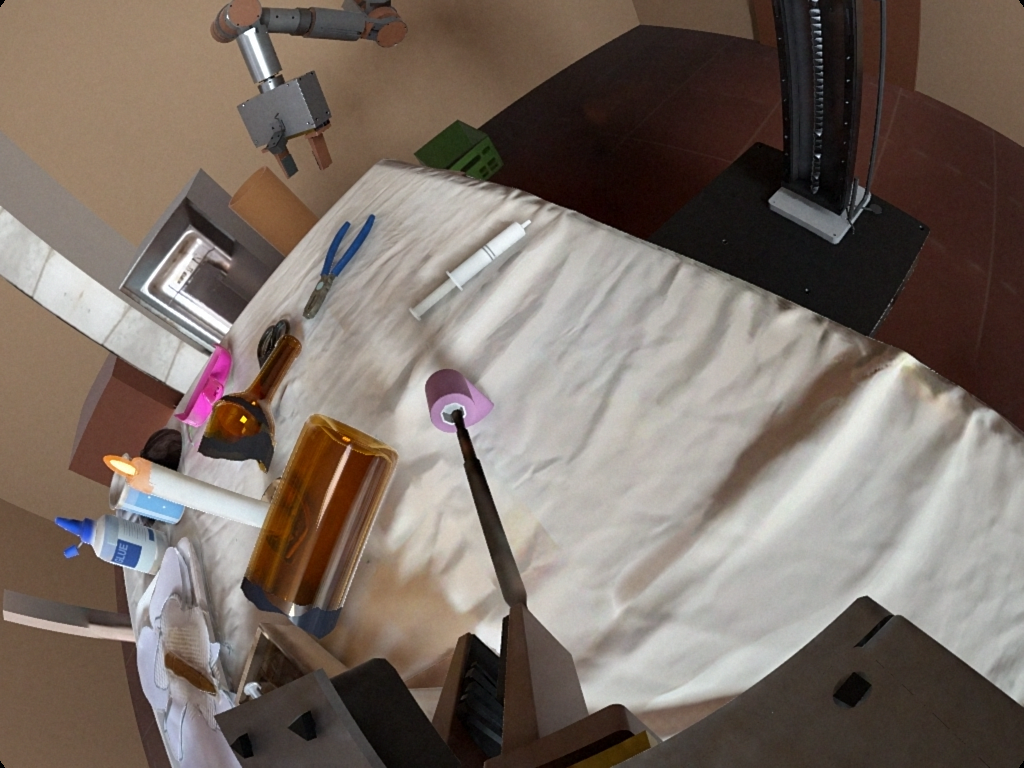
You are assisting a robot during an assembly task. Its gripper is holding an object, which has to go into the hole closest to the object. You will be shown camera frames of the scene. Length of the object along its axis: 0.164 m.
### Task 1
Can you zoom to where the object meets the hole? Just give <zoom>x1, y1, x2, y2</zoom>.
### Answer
<zoom>400, 370, 500, 470</zoom>
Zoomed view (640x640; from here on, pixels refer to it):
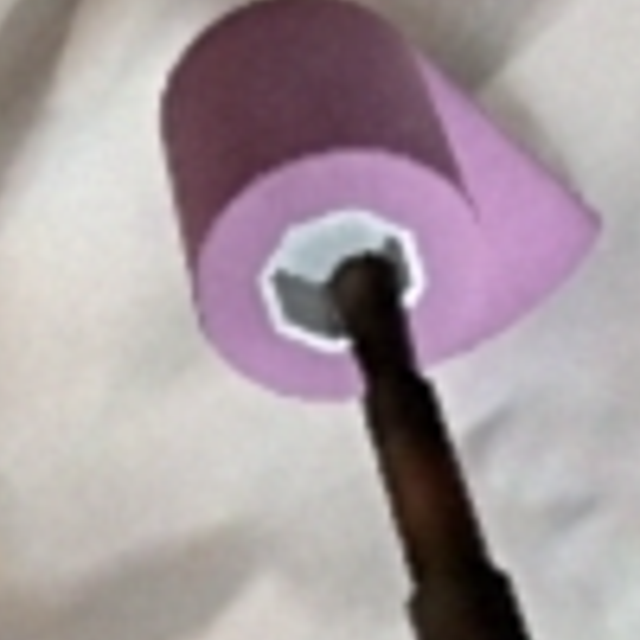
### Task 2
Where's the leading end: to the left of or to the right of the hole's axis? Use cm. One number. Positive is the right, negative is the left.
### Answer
0.18
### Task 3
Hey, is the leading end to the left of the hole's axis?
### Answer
No
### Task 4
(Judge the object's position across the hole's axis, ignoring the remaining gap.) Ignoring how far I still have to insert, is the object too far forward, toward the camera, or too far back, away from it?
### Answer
It's too far forward.
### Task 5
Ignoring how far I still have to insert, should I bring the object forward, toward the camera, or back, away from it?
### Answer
I should bring it back.
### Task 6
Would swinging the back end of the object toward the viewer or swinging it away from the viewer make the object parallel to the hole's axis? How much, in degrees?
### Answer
0 degrees
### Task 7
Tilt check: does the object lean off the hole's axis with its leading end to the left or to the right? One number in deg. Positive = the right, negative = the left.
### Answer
0
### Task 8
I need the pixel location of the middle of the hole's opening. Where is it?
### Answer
[342, 281]
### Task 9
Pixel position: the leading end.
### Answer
[362, 277]
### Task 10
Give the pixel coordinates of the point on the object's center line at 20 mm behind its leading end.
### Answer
[400, 404]
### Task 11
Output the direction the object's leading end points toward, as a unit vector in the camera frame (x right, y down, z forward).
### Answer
[-0.26, -0.47, 0.84]
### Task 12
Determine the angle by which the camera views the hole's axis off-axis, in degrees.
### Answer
34
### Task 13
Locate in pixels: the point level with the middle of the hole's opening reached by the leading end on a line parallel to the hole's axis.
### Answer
[355, 255]
